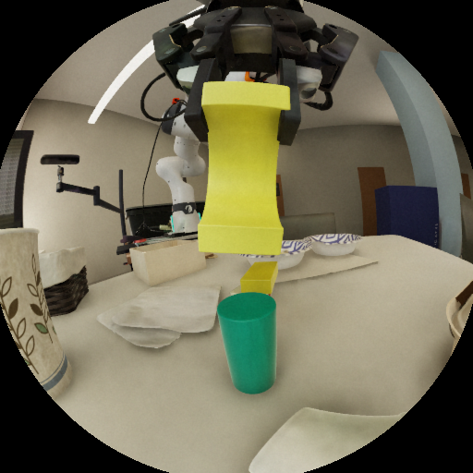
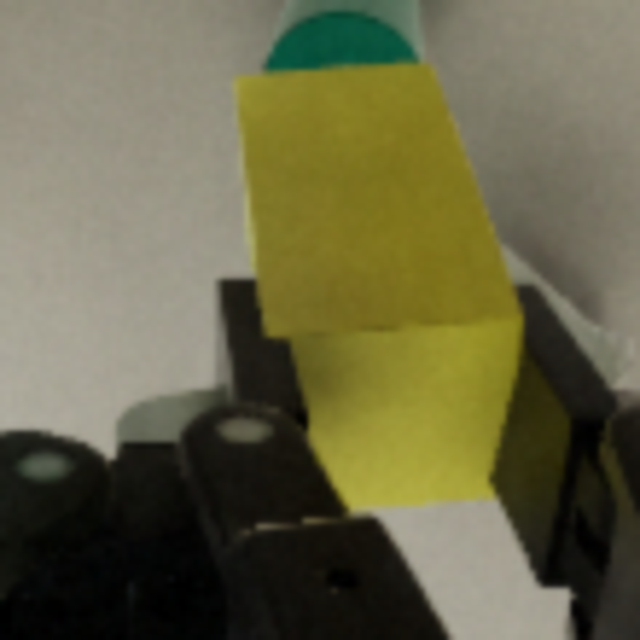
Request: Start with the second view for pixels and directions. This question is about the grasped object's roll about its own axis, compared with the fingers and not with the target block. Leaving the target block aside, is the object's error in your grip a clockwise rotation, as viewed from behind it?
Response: No
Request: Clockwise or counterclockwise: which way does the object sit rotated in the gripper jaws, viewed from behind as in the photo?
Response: Counterclockwise
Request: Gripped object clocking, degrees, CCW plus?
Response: +7°
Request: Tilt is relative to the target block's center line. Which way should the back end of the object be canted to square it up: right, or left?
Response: It should be canted left.
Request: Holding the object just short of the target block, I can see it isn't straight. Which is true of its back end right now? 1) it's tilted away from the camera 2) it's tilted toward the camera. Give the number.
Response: 1
